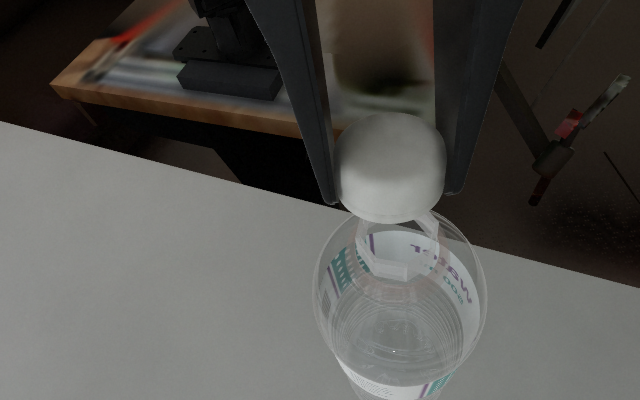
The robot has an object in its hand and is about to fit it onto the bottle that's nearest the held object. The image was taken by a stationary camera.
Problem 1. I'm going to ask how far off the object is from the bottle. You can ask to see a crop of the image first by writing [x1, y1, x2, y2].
[300, 110, 490, 300]
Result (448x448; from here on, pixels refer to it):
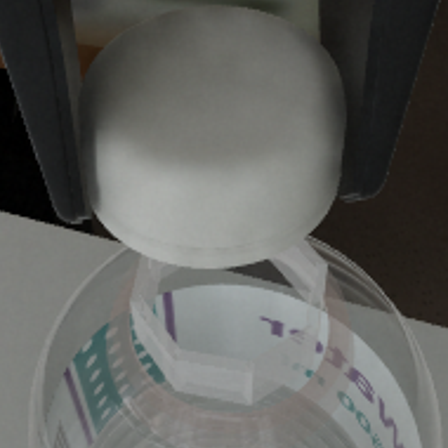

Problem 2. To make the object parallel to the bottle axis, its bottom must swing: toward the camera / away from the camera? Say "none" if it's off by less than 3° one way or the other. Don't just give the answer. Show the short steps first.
Bottom at (208, 163)
10 mm back along its center line: (208, 101)
If it were straight, that would be at (207, 106)
The difference has a component of 5.0 px away from the camera
At about 7.39 px/mm, that's 5.0 / 7.39 = 0.7 mm
Its rear end leans asin(0.7 / 10) = 4° that way, so its bottom points toward the camera
=> Away

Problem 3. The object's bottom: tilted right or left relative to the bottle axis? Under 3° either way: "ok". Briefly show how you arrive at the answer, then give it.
Bottom at (208, 163)
10 mm back along its center line: (208, 101)
If it were straight, that would be at (207, 106)
The difference has a component of 0.6 px right
At about 9.76 px/mm, that's 0.6 / 9.76 = 0.1 mm
Its rear end leans asin(0.1 / 10) = 1° that way, so its bottom points left
=> ok

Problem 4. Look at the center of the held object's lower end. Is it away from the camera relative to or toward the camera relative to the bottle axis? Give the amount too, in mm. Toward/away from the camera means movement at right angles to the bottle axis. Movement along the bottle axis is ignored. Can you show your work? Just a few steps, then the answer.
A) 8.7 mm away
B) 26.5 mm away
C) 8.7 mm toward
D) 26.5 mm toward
Bottom at (208, 163), bottle at (227, 282)
Gap along the axis ≈ 11.7 mm
Pushed straight on, it lands at (209, 220)
Its miss has a component of 61.7 px away from the camera
Scale that way ≈ 7.1 px/mm
Offset = 61.7 / 7.1 = 8.7 mm
=> A
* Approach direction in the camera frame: [0.16, 0.55, 0.82]
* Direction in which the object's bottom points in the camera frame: [0.14, 0.61, 0.78]
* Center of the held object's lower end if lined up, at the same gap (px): (228, 228)
